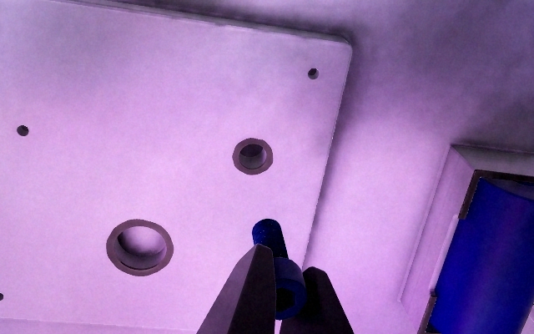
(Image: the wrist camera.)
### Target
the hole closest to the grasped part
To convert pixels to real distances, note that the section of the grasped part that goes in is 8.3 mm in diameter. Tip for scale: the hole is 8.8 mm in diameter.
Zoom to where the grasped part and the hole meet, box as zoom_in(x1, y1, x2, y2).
zoom_in(170, 100, 390, 320)
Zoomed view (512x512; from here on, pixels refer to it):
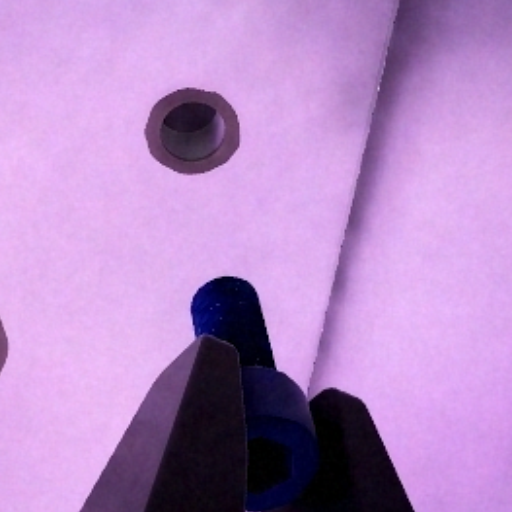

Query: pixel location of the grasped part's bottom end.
[224, 301]

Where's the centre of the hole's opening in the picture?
[192, 132]

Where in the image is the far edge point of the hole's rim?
[198, 161]

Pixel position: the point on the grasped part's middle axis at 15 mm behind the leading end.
[238, 380]

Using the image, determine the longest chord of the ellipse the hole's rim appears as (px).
66

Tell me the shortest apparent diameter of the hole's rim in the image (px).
59

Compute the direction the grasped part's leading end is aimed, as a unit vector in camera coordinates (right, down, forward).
[-0.11, -0.47, 0.88]

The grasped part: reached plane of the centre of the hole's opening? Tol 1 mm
no

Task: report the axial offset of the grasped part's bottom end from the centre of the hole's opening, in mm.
28.9

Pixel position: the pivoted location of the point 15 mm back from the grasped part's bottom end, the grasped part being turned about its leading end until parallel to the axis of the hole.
[238, 374]

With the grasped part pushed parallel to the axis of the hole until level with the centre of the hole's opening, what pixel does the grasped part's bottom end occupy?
[202, 193]

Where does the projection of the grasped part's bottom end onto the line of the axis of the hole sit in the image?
[212, 233]

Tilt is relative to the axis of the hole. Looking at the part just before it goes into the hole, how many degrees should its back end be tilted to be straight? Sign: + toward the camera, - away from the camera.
+3°

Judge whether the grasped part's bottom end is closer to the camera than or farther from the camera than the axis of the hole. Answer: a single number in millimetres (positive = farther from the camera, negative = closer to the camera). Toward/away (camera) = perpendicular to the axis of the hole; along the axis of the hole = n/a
9.3

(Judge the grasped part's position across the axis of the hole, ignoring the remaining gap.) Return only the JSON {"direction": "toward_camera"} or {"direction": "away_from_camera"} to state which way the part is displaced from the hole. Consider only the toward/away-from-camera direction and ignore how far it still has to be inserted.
{"direction": "away_from_camera"}
